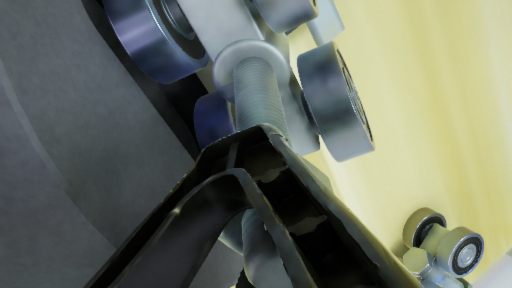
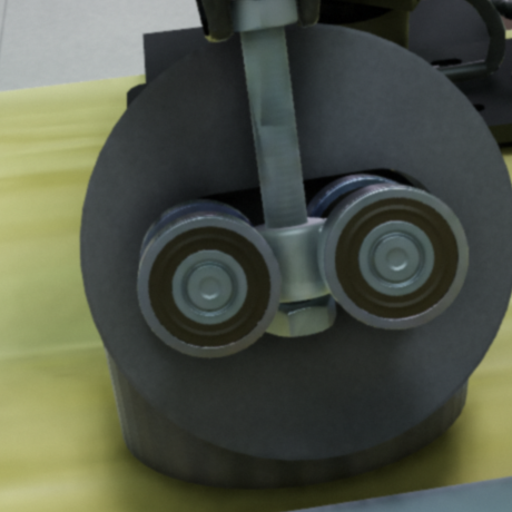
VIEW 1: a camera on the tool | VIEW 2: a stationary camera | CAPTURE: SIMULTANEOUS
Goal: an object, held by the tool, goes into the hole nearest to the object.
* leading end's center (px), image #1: [184, 91]
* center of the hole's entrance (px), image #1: [170, 77]
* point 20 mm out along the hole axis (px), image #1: [228, 50]
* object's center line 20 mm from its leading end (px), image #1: [242, 66]
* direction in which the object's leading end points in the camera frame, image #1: [-0.89, 0.34, 0.29]
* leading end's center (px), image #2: [281, 247]
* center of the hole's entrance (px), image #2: [300, 245]
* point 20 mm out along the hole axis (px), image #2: [311, 254]
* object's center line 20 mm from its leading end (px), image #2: [289, 257]
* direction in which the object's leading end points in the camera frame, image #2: [0.01, -0.10, 0.99]
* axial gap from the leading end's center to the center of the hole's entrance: 1 mm
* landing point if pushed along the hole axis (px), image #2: [280, 247]
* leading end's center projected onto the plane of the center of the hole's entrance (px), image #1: [180, 93]
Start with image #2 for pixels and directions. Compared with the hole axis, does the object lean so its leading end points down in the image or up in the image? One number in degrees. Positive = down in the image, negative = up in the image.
-1
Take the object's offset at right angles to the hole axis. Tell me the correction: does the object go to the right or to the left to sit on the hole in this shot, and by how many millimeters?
To the right, 6 millimeters
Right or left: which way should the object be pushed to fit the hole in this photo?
It should be pushed to the right.
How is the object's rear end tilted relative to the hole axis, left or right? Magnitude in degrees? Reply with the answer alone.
1° left
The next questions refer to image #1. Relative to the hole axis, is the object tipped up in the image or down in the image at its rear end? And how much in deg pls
1° down
